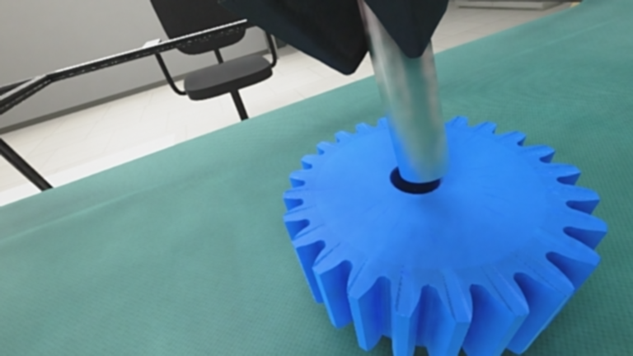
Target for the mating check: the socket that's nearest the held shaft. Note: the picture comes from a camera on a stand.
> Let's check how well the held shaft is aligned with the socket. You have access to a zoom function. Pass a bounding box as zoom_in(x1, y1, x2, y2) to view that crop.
zoom_in(280, 50, 540, 310)
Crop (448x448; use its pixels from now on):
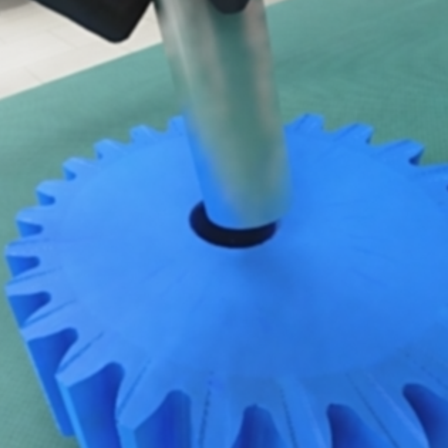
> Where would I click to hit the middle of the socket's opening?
[233, 219]
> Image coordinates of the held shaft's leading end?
[249, 207]
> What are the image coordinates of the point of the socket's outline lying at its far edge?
[235, 195]
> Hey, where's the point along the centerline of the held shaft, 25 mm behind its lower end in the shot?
[213, 36]
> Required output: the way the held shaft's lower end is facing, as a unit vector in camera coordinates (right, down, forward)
[0.35, 0.83, 0.43]
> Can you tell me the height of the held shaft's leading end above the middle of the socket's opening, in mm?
8 mm
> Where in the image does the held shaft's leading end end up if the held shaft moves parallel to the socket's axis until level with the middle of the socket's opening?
[246, 249]
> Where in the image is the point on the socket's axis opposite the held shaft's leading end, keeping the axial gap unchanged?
[235, 178]
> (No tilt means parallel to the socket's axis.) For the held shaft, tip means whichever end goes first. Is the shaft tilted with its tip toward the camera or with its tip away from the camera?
It's tilted 7° with its tip toward the camera.
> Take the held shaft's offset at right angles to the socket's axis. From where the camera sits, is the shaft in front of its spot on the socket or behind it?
in front
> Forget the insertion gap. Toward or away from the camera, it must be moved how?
Away from the camera
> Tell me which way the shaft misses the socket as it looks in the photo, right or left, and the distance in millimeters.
Right, 2 millimeters
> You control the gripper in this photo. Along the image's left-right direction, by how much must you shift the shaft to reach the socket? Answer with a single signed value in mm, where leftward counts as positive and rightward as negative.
+2 mm
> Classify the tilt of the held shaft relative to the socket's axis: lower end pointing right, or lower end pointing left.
Right
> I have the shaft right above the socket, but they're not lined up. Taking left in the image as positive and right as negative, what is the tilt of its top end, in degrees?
13°
